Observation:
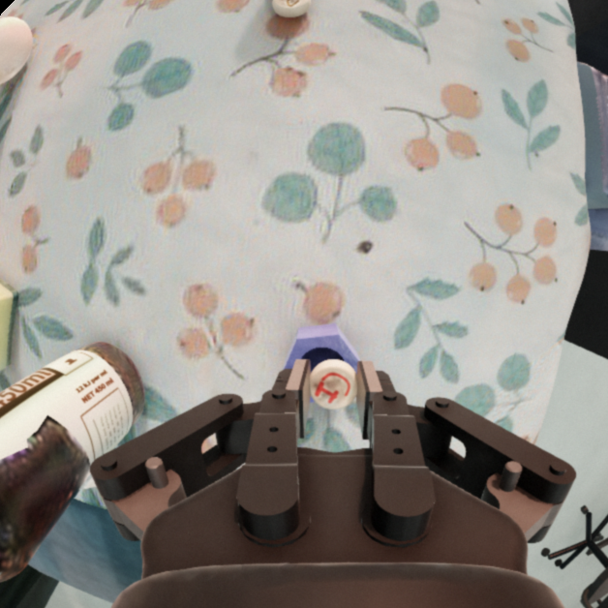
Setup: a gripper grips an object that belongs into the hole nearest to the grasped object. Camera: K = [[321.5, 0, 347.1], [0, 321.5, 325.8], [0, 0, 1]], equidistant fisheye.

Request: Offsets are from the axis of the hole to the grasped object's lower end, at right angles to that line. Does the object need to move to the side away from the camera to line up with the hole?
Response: No

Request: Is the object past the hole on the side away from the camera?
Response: Yes

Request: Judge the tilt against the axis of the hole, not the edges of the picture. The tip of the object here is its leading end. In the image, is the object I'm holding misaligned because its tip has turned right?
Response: Yes

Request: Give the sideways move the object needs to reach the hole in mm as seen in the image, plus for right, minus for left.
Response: -5.3 mm

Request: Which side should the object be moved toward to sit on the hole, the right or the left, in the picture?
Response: left

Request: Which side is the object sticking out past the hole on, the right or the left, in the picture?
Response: right
